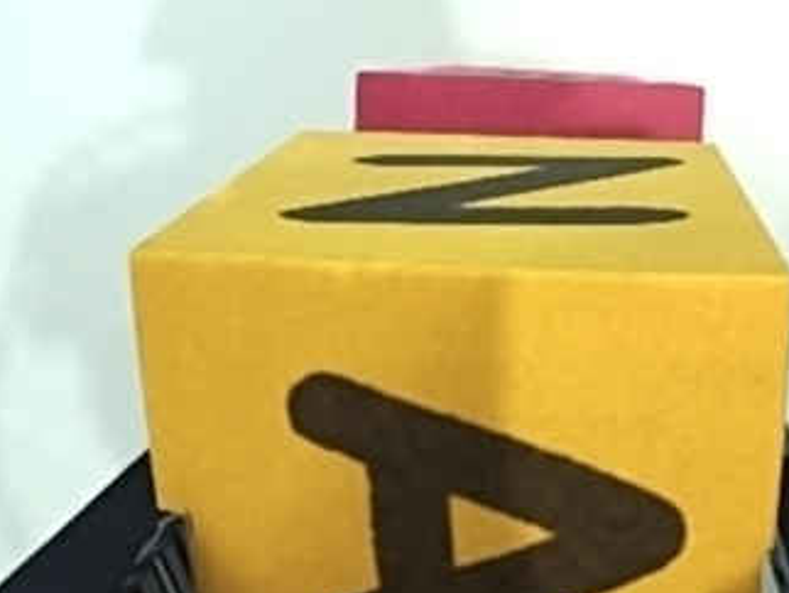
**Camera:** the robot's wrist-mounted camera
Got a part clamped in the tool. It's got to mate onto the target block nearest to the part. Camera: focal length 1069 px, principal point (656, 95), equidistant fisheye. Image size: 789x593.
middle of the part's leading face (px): (504, 334)
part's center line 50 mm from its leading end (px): (458, 560)
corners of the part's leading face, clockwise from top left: (300, 128), (717, 142), (696, 511), (320, 496)
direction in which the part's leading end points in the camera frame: [-0.06, -0.14, 0.99]
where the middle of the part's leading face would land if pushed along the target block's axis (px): (514, 291)
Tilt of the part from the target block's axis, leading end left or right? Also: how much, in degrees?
right, 1°
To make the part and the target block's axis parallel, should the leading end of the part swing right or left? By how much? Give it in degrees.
left, 1°
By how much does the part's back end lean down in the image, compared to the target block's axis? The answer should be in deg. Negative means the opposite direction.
7
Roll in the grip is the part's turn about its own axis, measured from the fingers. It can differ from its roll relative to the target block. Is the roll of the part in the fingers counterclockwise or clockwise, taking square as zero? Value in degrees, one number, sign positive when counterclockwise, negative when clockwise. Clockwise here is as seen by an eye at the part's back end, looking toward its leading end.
0
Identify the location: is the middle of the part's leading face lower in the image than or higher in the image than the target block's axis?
lower
